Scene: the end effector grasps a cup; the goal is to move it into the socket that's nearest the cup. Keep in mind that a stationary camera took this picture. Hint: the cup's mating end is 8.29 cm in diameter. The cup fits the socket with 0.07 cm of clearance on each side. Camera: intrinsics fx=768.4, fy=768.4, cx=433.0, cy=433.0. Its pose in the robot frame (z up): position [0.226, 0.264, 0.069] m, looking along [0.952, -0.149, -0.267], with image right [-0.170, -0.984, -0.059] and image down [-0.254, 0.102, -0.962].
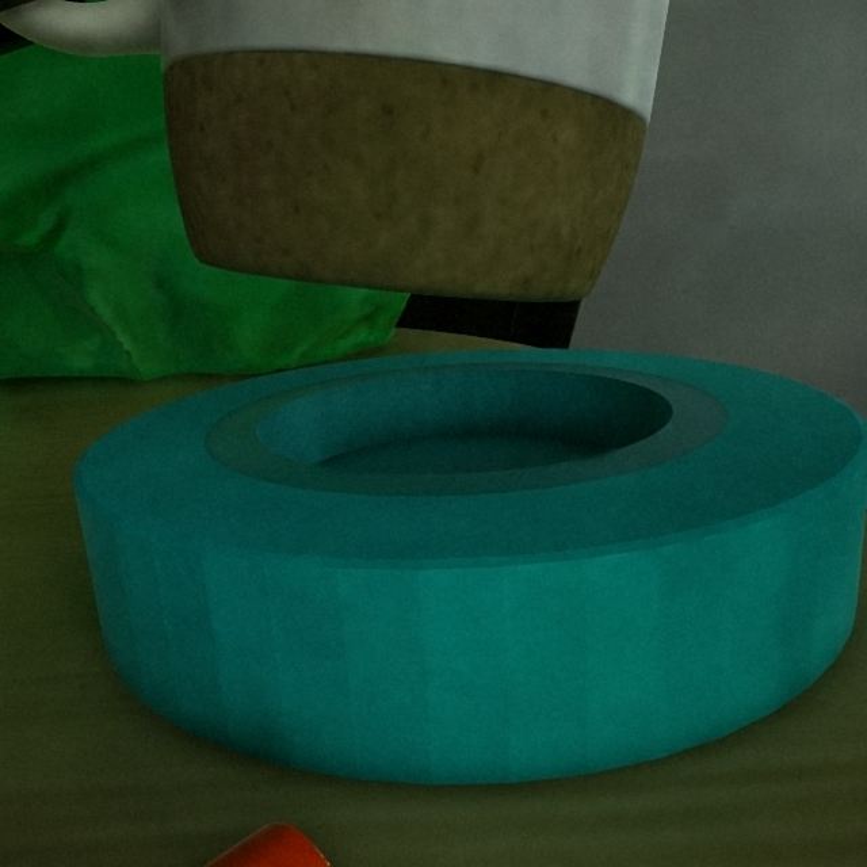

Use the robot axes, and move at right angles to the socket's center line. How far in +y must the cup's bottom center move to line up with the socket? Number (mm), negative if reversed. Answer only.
-12

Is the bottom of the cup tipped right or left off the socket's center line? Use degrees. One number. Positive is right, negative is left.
-9

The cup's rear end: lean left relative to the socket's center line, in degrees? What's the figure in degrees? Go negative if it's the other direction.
-9

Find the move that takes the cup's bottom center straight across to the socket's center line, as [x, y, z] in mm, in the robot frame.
[2.2, -12.4, 0.0]

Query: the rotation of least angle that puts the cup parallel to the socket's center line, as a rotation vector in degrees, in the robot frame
[-9, 0, 0]
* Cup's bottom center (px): (394, 280)
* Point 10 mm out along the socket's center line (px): (459, 361)
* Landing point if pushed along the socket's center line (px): (404, 417)
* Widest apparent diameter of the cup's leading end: 396 px
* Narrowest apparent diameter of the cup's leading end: 20 px

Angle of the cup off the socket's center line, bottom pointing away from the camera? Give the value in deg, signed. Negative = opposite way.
-2

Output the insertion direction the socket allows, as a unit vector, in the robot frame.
[0.00, 0.00, -1.00]
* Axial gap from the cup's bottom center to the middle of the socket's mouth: 27 mm

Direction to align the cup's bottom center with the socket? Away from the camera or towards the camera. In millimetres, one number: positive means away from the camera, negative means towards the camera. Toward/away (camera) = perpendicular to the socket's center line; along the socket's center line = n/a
4

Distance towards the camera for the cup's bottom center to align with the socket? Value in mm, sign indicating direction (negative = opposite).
-4
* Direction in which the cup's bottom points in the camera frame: [-0.10, 0.97, 0.24]
